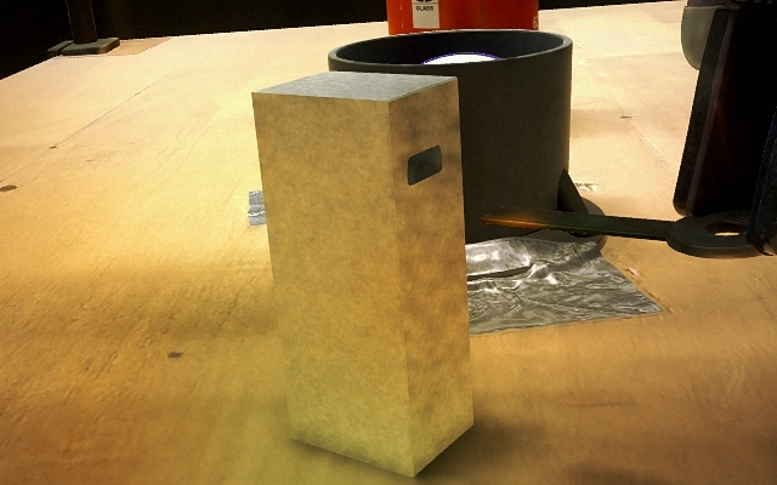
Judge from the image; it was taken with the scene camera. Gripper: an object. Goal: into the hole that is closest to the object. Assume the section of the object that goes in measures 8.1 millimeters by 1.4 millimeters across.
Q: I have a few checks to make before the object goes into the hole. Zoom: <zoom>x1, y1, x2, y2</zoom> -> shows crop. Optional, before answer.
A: <zoom>380, 10, 710, 340</zoom>
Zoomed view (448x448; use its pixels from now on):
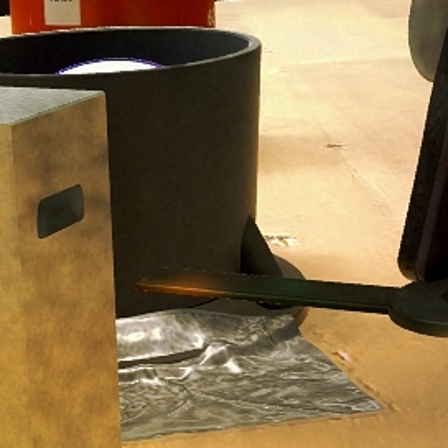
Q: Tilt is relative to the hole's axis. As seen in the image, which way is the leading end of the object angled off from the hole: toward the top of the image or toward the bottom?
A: bottom
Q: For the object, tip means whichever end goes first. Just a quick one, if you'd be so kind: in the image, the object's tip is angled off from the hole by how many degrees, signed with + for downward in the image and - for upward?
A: +3°
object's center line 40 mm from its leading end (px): (428, 299)
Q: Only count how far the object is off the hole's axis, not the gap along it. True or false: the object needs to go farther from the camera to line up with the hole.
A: False
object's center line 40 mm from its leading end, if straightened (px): (425, 316)
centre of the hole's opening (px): (60, 210)
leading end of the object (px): (147, 278)
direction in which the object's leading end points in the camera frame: [-0.82, -0.08, 0.56]
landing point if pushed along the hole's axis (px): (74, 268)
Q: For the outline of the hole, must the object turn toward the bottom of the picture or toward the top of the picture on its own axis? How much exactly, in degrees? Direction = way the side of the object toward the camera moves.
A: up, 2 degrees
